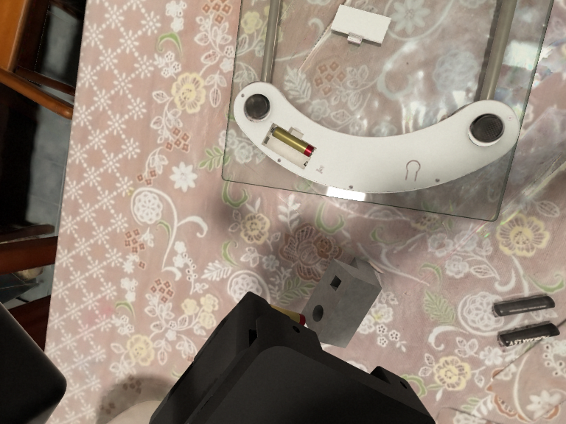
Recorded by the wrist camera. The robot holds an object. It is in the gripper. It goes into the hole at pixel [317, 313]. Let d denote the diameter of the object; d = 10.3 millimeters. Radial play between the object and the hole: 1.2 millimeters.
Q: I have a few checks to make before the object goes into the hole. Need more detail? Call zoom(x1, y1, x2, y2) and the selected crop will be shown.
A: zoom(230, 270, 330, 370)
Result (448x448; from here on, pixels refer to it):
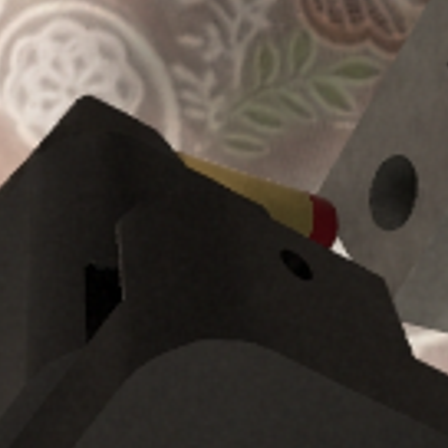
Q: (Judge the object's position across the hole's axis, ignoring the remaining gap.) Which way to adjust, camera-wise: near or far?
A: Near.
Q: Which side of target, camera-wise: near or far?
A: Far.
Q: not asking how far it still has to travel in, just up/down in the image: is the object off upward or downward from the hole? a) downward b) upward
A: a
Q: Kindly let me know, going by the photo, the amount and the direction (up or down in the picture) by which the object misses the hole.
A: Down, 9.0 mm
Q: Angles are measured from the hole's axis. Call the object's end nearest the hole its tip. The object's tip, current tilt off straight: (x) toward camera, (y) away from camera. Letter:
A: y
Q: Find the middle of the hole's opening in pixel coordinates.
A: [393, 192]
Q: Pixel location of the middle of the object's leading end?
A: [324, 230]
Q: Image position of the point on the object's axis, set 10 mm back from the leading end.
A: [282, 218]
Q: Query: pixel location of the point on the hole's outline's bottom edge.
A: [384, 231]
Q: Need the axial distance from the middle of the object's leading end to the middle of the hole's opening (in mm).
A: 8.3 mm
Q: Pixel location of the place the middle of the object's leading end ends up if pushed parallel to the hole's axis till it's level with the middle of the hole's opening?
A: [361, 241]
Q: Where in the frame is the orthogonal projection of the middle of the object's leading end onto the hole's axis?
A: [355, 181]
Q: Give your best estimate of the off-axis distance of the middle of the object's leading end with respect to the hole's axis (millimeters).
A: 10.6 mm
